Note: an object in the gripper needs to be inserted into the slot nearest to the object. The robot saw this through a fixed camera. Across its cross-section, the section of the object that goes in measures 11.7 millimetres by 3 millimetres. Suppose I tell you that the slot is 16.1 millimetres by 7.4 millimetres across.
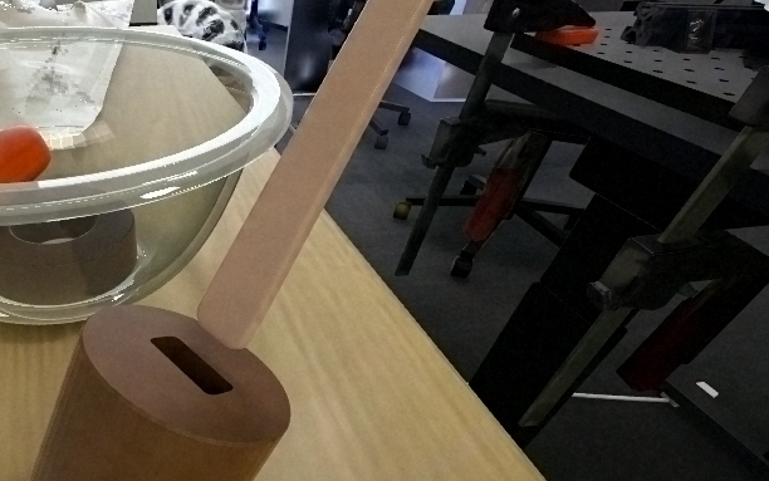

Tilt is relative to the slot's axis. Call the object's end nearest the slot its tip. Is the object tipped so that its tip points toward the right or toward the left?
Its tip points toward the left.

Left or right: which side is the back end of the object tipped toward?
Right

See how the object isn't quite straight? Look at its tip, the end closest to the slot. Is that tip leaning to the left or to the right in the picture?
Left

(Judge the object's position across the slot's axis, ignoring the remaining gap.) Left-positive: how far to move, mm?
1.9 mm

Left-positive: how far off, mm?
-1.9 mm

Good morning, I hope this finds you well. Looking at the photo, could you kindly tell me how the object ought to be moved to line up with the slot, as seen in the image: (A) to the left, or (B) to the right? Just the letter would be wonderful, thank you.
A

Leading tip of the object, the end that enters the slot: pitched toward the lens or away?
Toward the lens

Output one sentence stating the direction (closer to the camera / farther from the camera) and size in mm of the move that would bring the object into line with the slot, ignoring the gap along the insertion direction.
Move it 4.1 mm closer to the camera.

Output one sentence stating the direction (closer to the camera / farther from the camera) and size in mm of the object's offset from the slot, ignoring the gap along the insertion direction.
The object is 4.1 mm farther from the camera.

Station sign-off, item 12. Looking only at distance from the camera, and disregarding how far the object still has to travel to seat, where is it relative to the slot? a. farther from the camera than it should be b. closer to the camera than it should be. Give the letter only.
a
